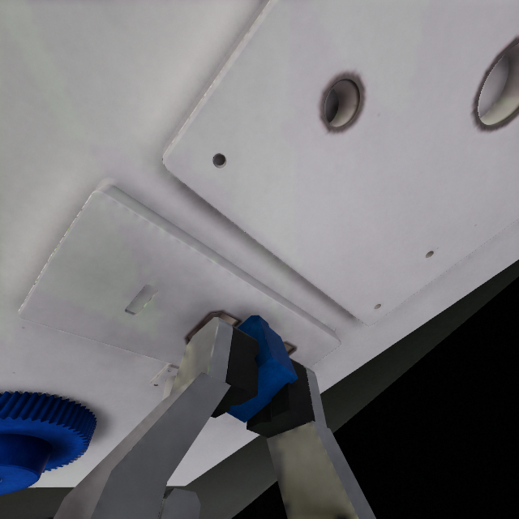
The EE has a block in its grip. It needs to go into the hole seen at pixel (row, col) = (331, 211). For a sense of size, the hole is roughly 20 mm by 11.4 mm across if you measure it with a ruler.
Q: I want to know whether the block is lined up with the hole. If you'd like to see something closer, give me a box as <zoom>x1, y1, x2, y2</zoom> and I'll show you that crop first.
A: <zoom>160, 270, 330, 440</zoom>
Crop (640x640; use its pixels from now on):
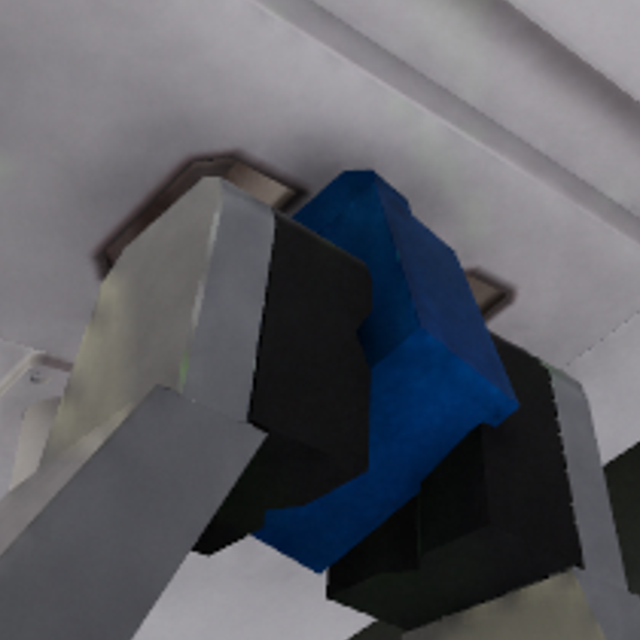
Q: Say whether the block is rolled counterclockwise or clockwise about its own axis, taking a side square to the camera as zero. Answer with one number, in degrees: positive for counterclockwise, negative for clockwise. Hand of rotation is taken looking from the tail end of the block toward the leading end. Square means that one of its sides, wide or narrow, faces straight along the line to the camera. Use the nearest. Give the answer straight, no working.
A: 33.5
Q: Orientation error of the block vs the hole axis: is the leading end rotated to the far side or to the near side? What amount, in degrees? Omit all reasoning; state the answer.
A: far side, 12.5°
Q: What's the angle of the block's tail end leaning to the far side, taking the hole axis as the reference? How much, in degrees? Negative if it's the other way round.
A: -12.5
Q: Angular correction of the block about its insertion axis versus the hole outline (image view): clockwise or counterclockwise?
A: counterclockwise
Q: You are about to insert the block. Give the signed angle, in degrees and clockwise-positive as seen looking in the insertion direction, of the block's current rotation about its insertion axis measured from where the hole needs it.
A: +7.1°
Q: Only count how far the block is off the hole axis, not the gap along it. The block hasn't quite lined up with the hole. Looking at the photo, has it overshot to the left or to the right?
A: It has overshot to the right.
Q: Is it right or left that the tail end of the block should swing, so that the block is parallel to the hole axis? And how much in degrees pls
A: right, 0.7°
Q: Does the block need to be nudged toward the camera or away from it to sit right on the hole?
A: Away from it
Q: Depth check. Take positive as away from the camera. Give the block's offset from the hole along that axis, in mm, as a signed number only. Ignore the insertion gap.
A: -1.0
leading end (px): (324, 231)
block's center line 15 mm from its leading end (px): (346, 342)
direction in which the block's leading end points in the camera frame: [-0.19, -0.33, 0.93]
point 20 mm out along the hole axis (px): (196, 419)
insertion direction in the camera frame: [-0.20, -0.52, 0.83]
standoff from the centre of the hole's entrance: 3.6 mm
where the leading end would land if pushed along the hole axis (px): (319, 204)
